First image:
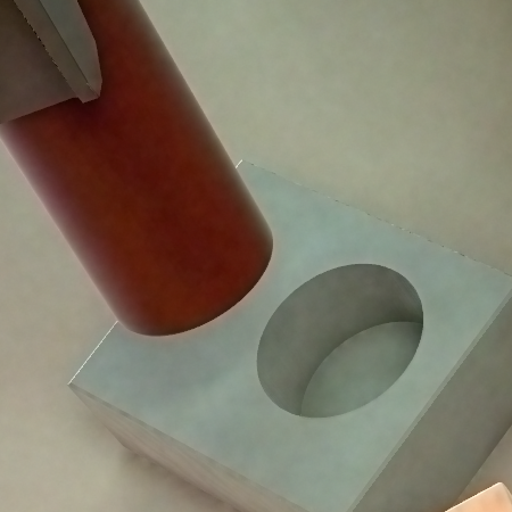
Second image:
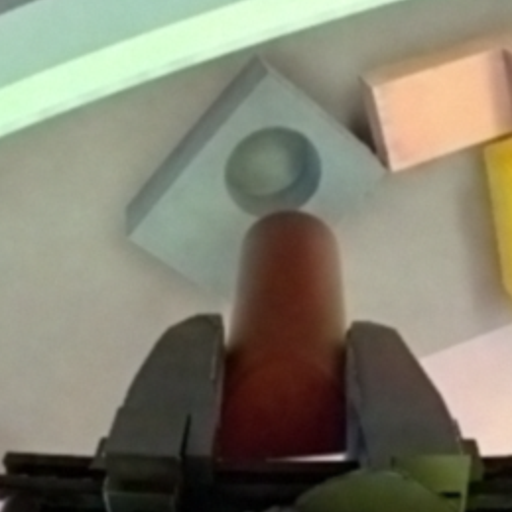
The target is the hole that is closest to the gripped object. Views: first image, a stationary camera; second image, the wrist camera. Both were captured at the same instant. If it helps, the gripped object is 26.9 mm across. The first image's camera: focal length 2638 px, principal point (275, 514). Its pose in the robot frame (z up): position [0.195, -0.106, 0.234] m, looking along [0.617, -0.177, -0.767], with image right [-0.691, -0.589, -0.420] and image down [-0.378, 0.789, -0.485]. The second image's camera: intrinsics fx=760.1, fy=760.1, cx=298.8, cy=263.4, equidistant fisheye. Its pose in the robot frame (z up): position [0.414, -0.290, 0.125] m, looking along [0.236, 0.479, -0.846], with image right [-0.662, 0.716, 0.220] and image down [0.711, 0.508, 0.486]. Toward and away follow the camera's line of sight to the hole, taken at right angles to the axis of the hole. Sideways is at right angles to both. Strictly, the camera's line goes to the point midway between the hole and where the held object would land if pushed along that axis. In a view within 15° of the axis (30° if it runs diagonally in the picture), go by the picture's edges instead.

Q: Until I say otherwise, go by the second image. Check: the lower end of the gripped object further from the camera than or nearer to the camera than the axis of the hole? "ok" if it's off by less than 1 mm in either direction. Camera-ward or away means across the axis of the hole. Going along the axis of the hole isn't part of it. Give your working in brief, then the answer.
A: The second image: leading end at (290, 254), hole at (273, 173)
The first image: leading end at (194, 274), hole at (339, 339)
Let g be the gap along the axis, d the offset away from the second image's camera, and s the offset to the right in the second image
s ≈ -5.3 mm
In the second image it looks 21.1 mm out along the axis: 0.43 g + 0.9 d + 0.03 s = 21.1
In the first image it looks 20.9 mm out along the axis: 0.67 g + 0.05 d - 0.74 s = 20.9
Solving: g = 24.4 mm, d = 11.9 mm
Answer: Further
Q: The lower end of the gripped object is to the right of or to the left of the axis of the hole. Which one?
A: Left
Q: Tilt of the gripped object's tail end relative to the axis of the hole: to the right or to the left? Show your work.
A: Leading end at (290, 254)
50 mm back along its center line: (287, 371)
If it were straight, that would be at (339, 367)
The difference has a component of 48.9 px to the left
At about 4.75 px/mm, that's 48.9 / 4.75 = 10.3 mm
Its tail end leans asin(10.3 / 50) = 12° that way, so its leading end points to the right
Answer: Left
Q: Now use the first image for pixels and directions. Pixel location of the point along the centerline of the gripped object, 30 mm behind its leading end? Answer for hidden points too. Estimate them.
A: (102, 124)
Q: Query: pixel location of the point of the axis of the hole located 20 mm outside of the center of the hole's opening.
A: (285, 268)
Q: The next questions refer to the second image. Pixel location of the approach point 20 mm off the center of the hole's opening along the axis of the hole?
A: (288, 202)
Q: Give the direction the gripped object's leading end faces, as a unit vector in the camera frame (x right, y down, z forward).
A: [0.00, -0.50, 0.87]
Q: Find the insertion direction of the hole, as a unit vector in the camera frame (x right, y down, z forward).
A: [-0.22, -0.49, 0.85]
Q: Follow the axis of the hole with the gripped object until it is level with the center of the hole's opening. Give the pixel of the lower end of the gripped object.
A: (272, 214)
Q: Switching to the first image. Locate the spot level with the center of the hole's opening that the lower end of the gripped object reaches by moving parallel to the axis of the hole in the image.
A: (262, 360)
